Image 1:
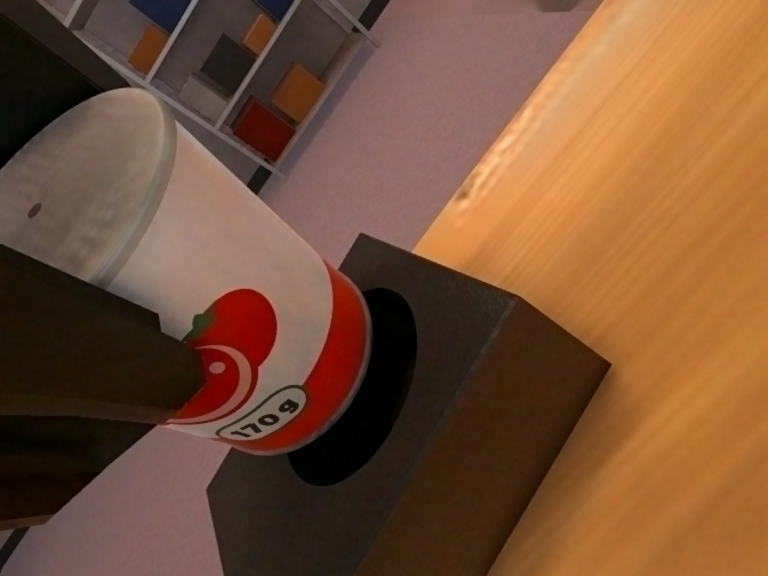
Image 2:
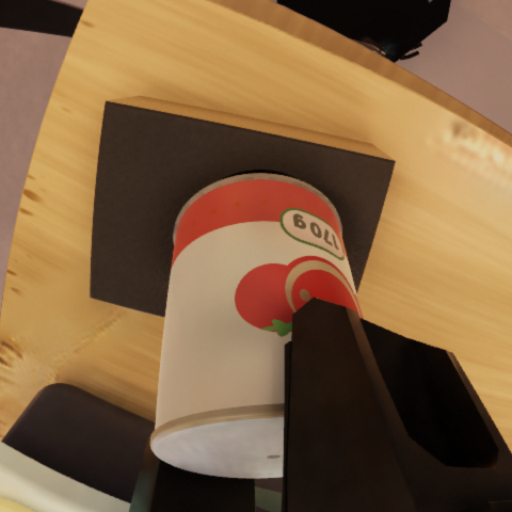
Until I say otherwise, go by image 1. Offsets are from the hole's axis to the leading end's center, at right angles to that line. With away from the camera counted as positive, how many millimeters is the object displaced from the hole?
7.2 mm

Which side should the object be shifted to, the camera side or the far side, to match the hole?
The camera side, 7.2 mm.

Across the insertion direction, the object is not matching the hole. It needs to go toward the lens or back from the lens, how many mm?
Toward the lens, 7.2 mm.

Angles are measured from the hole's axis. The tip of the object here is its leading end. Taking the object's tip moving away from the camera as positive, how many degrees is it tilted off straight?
24°

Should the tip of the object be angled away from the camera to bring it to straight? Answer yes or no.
no
